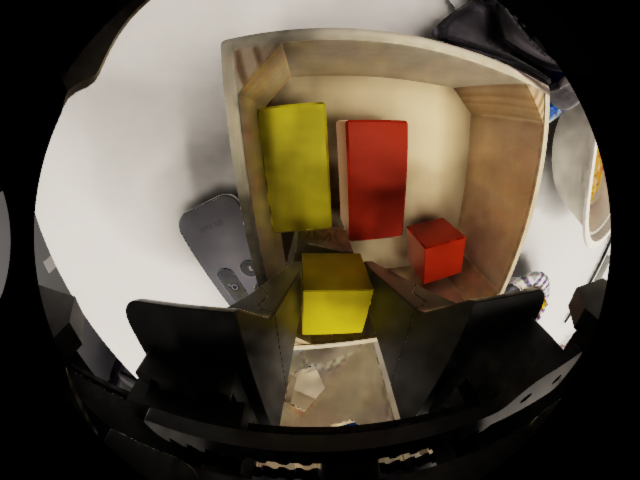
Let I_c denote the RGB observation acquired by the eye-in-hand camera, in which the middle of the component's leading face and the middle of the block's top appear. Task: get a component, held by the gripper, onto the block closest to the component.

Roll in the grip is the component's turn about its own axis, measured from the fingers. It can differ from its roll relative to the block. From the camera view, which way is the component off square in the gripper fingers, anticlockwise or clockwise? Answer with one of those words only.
clockwise

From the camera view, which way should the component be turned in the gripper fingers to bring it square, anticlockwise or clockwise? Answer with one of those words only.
anticlockwise

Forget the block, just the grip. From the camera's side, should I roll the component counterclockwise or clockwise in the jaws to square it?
counterclockwise

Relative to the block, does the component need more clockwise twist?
Yes.

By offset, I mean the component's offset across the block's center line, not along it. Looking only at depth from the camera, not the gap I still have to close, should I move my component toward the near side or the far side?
Toward the near side.

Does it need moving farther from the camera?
No.

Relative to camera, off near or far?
Far

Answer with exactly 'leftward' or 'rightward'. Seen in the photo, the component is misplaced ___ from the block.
rightward

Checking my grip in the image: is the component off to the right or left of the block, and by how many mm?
Right, 5.0 mm
